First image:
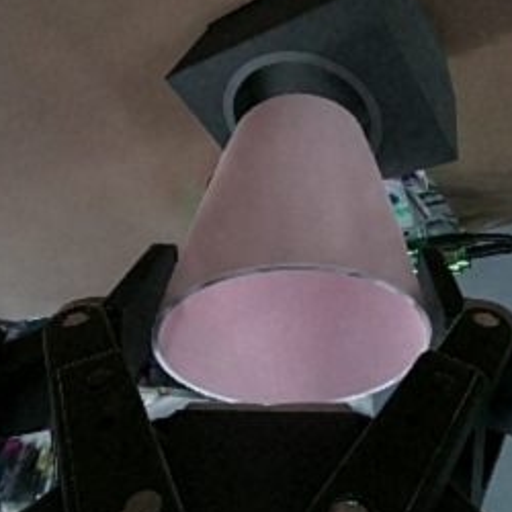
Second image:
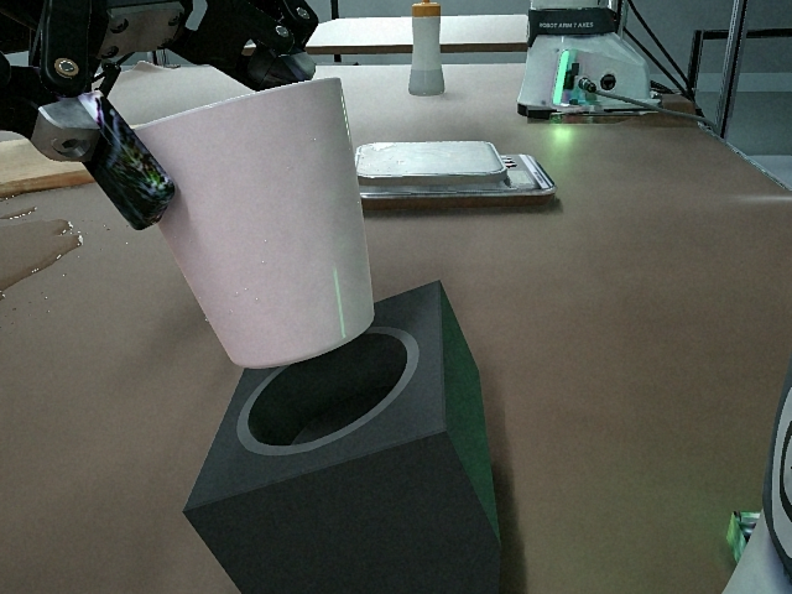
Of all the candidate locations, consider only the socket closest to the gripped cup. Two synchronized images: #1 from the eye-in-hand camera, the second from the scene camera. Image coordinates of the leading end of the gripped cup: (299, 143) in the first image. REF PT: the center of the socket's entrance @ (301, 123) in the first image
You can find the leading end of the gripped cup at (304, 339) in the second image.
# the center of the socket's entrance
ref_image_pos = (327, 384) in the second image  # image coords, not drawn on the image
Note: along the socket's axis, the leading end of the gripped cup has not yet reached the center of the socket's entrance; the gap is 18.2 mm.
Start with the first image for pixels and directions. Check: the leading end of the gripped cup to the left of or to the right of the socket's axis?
Right

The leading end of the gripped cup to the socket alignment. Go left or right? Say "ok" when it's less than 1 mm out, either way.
Left

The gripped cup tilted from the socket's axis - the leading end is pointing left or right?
Left

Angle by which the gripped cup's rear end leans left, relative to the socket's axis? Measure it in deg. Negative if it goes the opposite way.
-12

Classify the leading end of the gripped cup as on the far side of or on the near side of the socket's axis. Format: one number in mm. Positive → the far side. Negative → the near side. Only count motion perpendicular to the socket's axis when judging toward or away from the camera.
-5
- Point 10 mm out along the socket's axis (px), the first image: (295, 137)
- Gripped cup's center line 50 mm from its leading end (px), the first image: (297, 244)
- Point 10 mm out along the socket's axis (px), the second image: (315, 363)
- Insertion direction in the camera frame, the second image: [0.39, 0.83, 0.40]
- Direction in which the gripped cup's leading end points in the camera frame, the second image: [0.26, 0.93, 0.25]
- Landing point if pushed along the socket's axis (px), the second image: (325, 378)
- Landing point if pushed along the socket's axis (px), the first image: (309, 117)
